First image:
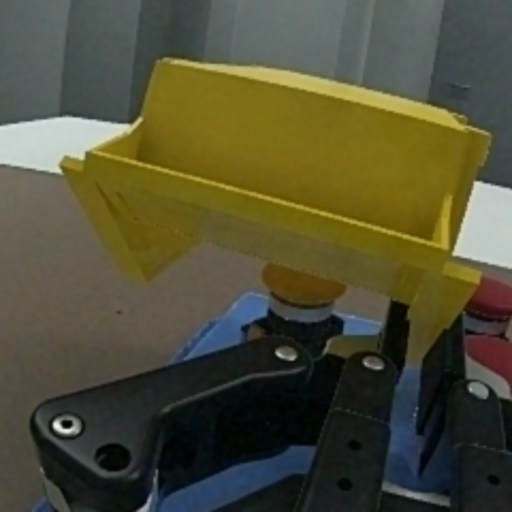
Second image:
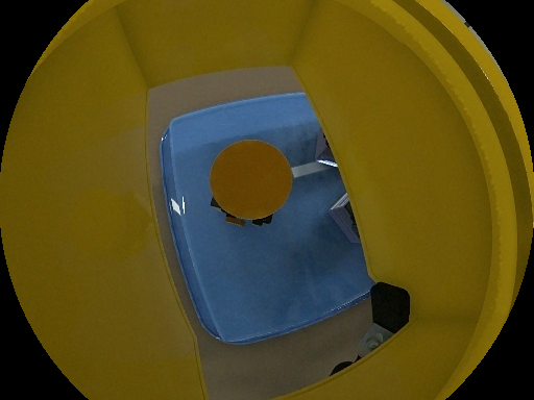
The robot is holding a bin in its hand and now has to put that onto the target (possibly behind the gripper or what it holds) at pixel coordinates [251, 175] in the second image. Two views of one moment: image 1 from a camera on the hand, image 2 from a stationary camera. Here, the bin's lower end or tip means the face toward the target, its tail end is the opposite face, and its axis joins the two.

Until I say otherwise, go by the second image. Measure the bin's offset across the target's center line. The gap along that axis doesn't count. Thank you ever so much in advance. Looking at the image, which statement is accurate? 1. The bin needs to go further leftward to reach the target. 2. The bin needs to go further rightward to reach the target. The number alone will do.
2
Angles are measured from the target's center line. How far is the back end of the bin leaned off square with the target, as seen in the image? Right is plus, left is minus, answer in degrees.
4°
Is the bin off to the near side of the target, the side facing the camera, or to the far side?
far
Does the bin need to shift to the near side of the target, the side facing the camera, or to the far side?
near
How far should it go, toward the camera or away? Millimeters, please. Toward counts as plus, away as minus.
+6 mm
